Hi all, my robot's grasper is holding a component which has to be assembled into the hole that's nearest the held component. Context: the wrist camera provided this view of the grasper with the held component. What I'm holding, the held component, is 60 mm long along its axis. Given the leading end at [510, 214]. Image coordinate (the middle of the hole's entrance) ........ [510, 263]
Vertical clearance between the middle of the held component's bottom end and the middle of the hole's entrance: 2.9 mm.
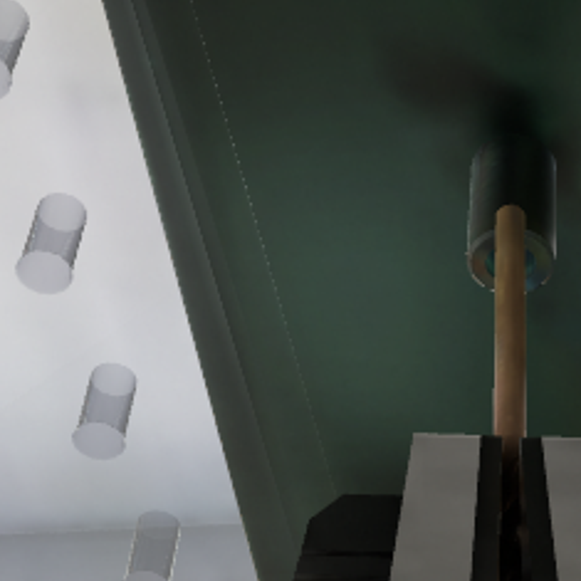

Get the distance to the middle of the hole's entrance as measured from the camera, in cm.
18.3 cm

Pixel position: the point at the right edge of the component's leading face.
[525, 214]

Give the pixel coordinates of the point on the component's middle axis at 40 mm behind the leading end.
[509, 571]

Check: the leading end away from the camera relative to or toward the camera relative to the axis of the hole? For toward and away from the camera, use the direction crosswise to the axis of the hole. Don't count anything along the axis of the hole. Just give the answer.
toward

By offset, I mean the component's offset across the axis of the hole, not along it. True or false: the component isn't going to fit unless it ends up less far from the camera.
False

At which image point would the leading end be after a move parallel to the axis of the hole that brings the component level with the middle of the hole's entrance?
[511, 193]

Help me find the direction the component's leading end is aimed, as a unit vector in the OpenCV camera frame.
[0.03, -0.65, 0.76]

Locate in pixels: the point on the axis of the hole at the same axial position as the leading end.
[510, 285]

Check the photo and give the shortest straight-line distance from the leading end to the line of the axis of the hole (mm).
8.1 mm
